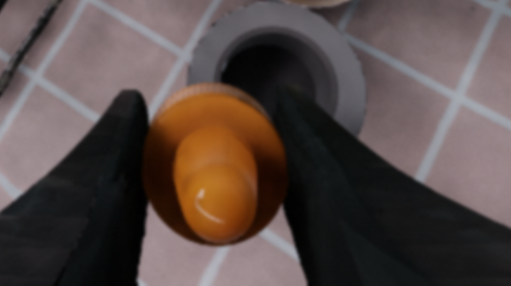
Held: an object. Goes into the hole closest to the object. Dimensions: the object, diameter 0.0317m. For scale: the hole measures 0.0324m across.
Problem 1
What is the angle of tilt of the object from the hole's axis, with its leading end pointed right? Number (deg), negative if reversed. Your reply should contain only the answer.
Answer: -1
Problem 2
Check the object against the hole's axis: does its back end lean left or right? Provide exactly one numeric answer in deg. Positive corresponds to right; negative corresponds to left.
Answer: 1
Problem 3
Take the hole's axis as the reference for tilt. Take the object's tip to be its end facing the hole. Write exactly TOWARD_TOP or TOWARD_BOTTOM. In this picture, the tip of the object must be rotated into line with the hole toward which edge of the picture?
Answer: TOWARD_BOTTOM
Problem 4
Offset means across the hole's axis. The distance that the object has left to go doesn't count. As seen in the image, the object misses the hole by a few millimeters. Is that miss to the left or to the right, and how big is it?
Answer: To the left, 19.2 mm
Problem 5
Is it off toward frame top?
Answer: No
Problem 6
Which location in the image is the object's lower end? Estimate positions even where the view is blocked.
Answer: (211, 149)
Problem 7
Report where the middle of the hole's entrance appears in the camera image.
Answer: (275, 86)
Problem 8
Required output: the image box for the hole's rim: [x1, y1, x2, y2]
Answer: [220, 32, 331, 144]
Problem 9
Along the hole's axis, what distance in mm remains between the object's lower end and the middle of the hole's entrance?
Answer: Hard to tell when looking along the axis: roughly 22 to 38 mm. A side view would settle it.
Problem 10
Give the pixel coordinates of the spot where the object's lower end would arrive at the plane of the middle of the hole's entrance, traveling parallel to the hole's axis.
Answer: (211, 145)
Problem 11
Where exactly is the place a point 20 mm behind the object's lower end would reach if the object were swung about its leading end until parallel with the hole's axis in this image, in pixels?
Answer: (211, 154)
